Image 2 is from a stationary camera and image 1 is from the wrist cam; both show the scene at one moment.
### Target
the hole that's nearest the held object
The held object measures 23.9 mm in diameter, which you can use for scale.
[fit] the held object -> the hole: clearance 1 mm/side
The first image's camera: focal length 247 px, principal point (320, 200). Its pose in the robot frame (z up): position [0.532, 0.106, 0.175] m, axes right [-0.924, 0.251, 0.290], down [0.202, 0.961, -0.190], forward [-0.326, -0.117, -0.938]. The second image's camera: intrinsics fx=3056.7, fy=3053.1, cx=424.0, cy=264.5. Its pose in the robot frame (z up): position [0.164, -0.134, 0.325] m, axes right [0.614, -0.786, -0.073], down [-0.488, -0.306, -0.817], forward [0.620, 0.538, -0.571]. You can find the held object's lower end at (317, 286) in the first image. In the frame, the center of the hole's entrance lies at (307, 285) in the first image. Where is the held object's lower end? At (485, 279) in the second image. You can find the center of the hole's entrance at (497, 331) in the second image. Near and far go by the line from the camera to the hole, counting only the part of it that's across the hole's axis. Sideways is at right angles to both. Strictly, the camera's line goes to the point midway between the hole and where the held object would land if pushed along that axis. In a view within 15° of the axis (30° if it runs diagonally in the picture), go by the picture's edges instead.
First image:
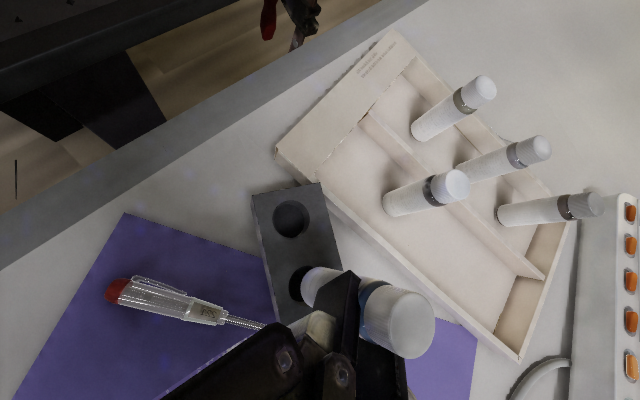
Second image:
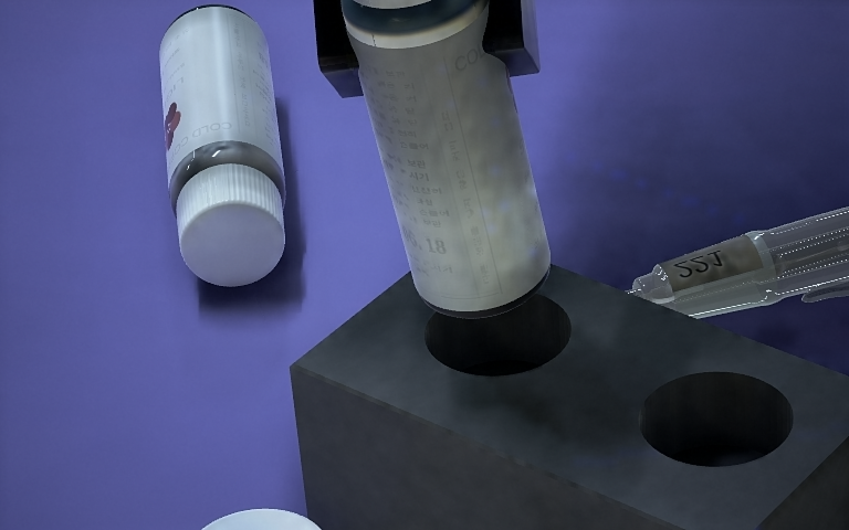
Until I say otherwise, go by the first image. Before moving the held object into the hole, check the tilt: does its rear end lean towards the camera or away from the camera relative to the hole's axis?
Away

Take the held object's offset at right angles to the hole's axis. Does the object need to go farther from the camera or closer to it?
Closer to the camera, by 1.9 mm.

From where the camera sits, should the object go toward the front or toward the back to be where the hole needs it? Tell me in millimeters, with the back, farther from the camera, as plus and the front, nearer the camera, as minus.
-1.9 mm

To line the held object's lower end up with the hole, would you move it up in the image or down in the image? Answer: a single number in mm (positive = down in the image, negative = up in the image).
2.3
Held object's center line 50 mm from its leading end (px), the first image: (365, 305)
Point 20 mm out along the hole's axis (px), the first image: (316, 290)
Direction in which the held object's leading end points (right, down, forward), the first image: [-0.42, 0.15, 0.89]
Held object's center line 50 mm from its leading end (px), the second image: (426, 42)
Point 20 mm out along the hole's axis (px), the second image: (490, 237)
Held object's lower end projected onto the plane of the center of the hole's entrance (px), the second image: (489, 340)
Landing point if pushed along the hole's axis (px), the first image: (311, 283)

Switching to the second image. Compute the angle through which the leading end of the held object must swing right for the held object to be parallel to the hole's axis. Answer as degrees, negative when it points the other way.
-8

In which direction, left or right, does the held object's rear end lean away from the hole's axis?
Left
